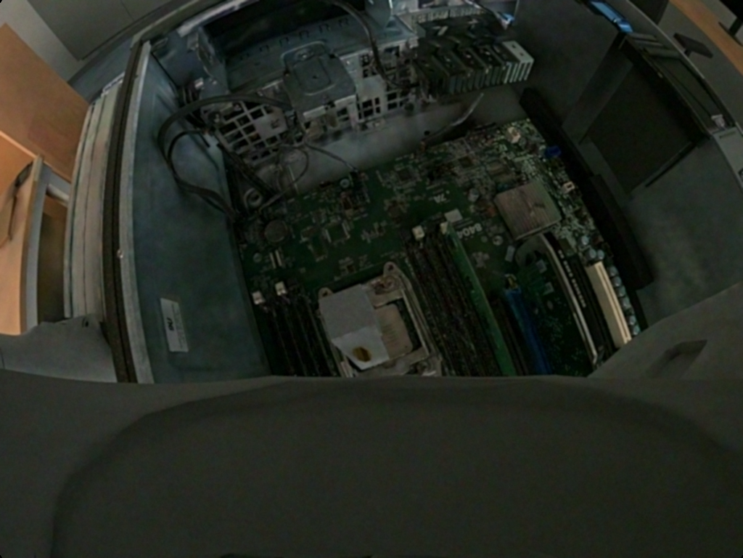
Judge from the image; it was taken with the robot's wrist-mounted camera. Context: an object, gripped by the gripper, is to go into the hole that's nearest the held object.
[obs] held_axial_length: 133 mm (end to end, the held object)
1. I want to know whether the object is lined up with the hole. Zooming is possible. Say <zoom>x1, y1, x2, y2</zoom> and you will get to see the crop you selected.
<zoom>280, 310, 390, 420</zoom>
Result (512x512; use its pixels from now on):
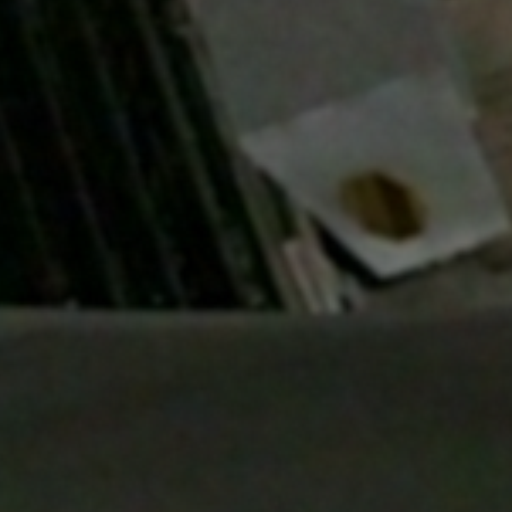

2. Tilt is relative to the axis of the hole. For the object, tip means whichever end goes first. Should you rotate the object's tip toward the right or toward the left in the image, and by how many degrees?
Toward the right, 5.6°

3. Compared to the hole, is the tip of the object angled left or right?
Left.

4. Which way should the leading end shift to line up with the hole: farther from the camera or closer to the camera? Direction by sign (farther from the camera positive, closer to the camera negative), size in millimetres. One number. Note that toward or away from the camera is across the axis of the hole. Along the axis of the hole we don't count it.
13.5

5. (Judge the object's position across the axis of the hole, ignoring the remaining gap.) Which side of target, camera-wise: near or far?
Near.

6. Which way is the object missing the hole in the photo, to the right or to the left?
It's missing it to the left.

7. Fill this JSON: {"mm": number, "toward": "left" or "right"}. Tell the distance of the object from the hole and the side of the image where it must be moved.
{"mm": 8.2, "toward": "right"}
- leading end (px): (322, 264)
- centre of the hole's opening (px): (387, 211)
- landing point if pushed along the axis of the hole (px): (303, 208)
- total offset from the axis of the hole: 15.9 mm
